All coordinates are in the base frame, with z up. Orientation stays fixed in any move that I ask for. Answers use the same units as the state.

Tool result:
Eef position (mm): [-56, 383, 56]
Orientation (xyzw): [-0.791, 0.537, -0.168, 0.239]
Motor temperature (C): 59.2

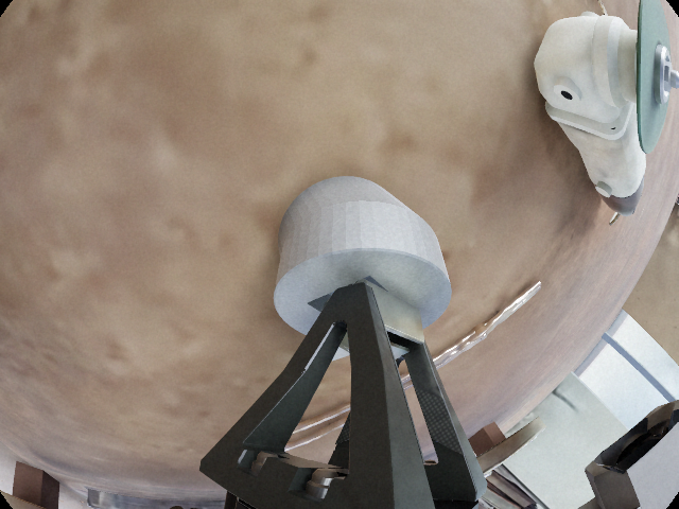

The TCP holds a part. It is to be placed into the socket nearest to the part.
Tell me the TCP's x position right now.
-56
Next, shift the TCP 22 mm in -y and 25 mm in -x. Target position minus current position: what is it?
[-25, -22, 0]
